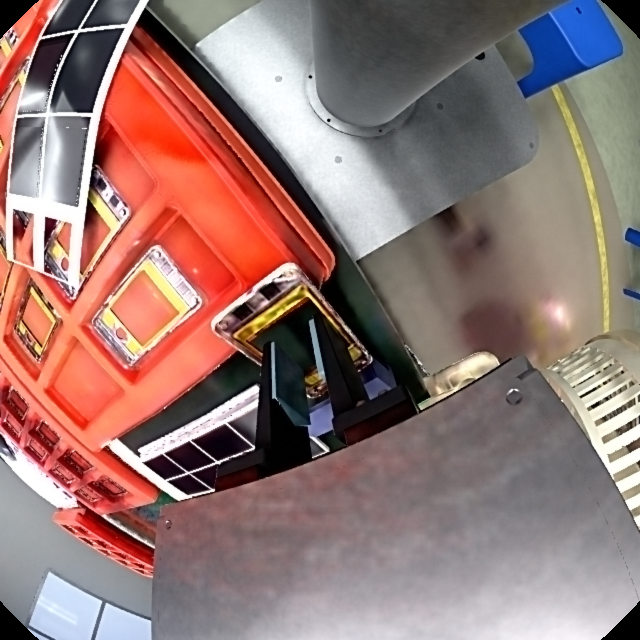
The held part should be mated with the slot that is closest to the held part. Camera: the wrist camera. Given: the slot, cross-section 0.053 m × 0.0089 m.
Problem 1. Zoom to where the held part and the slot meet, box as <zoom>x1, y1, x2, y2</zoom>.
<zoom>90, 120, 440, 470</zoom>
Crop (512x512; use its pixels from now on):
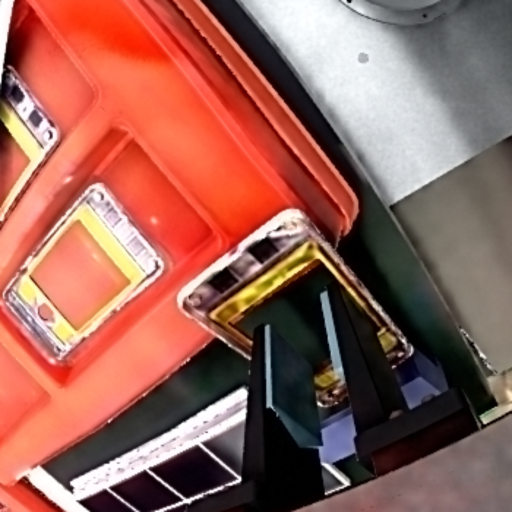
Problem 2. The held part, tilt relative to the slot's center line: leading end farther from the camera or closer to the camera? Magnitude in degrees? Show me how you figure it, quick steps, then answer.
Leading end at (368, 378)
50 mm back along its center line: (310, 326)
If it were straight, that would be at (300, 334)
The difference has a component of 4.2 px closer to the camera
At about 1.9 px/mm, that's 4.2 / 1.9 = 2.2 mm
Its back end leans asin(2.2 / 50) = 3° that way, so its leading end points farther from the camera
So: farther, 3°
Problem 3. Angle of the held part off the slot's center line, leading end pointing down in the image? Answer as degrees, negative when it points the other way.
5
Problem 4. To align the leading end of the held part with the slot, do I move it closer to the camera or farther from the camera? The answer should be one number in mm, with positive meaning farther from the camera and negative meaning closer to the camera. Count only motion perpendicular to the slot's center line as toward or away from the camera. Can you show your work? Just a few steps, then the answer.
Leading end at (368, 378), slot at (341, 402)
Gap along the axis ≈ 10.0 mm
Pushed straight in, it lands at (379, 385)
Its miss has a component of 24.2 px closer to the camera
Scale that way ≈ 1.69 px/mm
Offset = 24.2 / 1.69 = 14.3 mm
So: 14.3
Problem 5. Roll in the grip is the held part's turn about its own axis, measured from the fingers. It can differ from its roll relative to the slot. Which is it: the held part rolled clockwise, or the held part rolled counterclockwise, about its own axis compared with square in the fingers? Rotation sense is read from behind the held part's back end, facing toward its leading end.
counterclockwise
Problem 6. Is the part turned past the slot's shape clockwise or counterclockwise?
counterclockwise
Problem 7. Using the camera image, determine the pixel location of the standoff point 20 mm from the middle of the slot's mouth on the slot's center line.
(317, 389)
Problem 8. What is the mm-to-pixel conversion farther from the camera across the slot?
1.6
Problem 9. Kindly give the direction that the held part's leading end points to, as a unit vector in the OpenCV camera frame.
[0.48, 0.52, 0.70]
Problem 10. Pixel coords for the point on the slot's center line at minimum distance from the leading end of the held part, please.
(330, 396)
